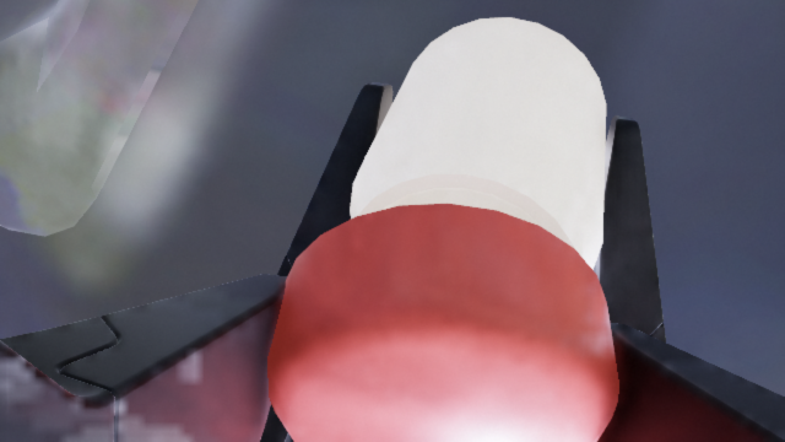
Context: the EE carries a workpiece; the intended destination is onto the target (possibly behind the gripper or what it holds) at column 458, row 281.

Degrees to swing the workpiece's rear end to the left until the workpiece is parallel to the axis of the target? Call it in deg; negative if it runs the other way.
10
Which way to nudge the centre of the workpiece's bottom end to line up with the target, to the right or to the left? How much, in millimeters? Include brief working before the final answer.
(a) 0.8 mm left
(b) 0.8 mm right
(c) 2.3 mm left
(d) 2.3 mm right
Leading end at (441, 320), target at (458, 281)
Gap along the axis ≈ 9.2 mm
Pushed straight on, it lands at (452, 280)
Its miss has a component of 5.6 px to the left
Scale that way ≈ 7.14 px/mm
Offset = 5.6 / 7.14 = 0.8 mm
Answer: b
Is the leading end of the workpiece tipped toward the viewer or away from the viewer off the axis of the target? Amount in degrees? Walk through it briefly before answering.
If it were straight, the workpiece would be seen about 40° from end-on
It's seen about 52° from end-on
Its rear end leans 52 - 40 = 12° away from the viewer, so its leading end points toward the viewer
Answer: 12° toward
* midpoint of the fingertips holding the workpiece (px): (422, 337)
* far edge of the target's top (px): (434, 368)
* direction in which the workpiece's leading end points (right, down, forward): [0.08, -0.70, 0.71]
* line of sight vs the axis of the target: 37°
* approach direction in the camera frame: [0.22, -0.51, 0.83]
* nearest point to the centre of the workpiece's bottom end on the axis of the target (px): (447, 322)
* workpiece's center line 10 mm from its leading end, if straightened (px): (427, 372)
